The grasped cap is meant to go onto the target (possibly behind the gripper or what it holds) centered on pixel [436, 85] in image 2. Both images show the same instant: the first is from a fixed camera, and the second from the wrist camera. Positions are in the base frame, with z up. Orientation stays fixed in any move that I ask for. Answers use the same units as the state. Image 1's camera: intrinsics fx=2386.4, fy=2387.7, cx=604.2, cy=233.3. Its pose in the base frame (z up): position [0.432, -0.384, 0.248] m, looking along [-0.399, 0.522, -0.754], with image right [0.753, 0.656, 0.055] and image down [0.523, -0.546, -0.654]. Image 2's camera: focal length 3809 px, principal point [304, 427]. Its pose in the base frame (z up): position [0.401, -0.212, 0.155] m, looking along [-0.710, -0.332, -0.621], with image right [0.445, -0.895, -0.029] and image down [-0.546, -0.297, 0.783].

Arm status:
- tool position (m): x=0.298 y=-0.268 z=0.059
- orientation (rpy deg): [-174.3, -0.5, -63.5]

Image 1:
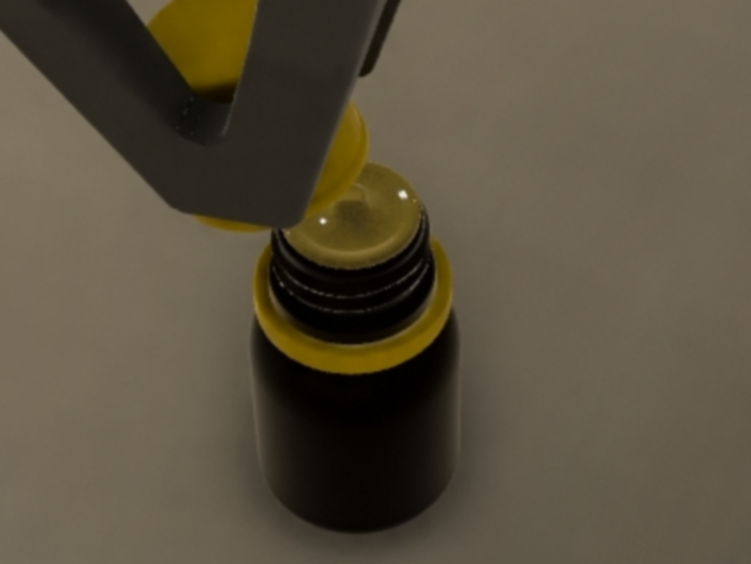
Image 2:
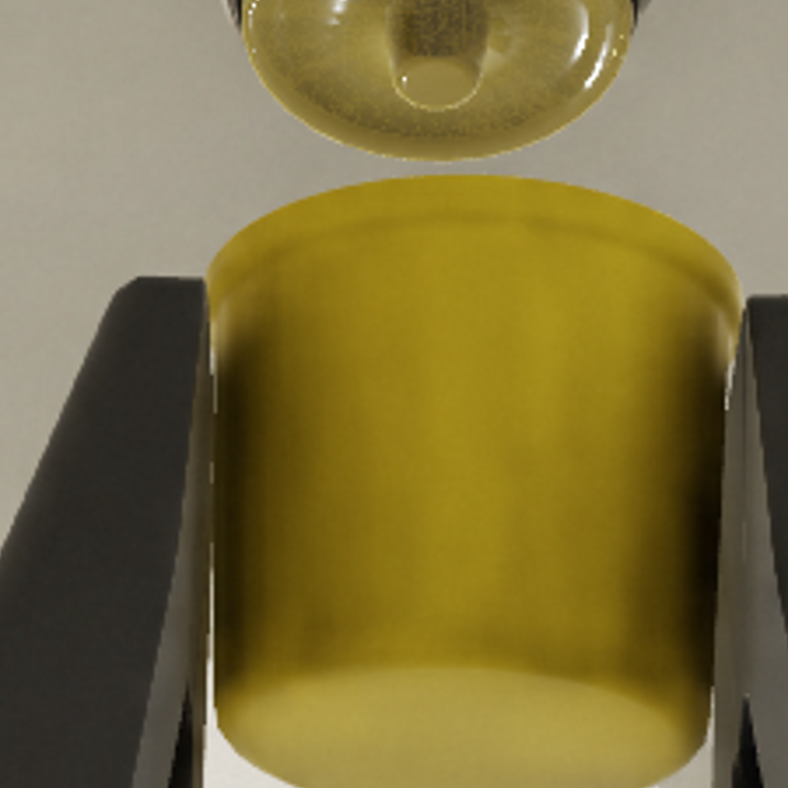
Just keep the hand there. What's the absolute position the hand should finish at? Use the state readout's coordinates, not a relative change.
x=0.298 y=-0.268 z=0.059

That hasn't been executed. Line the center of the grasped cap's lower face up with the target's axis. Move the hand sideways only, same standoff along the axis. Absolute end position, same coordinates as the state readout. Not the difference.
x=0.305 y=-0.263 z=0.059
